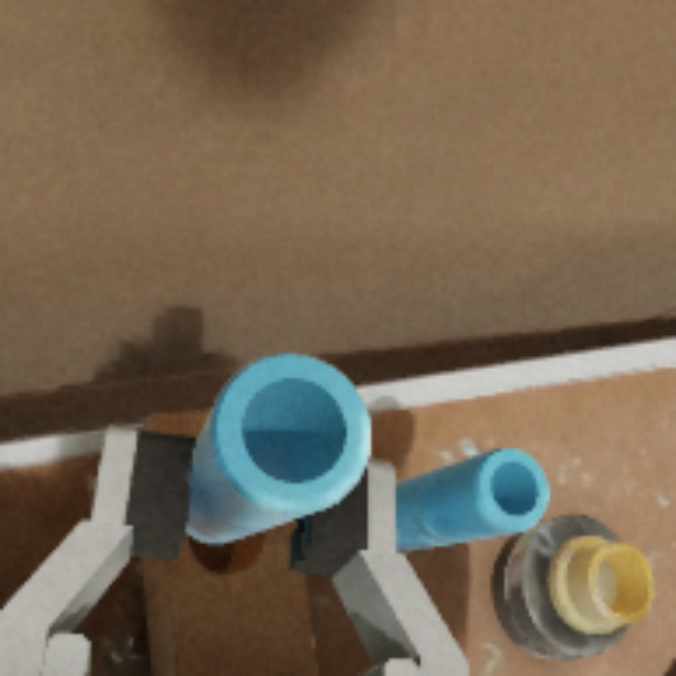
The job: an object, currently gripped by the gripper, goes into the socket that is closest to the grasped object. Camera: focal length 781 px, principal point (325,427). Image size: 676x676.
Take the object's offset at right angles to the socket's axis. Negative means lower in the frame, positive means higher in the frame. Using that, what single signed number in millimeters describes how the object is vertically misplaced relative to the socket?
+5.6 mm
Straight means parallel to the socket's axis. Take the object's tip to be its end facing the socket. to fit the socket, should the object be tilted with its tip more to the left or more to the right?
left
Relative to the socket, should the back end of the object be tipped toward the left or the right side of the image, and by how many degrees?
Toward the right side, 8 degrees
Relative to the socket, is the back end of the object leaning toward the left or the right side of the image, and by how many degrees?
Toward the left side, 8 degrees
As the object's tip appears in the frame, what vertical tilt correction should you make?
Tip tilted down
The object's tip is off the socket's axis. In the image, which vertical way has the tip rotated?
Up
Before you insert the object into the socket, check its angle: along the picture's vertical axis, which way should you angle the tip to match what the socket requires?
Down
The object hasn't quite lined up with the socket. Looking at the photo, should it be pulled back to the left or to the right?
It should be pulled back to the right.
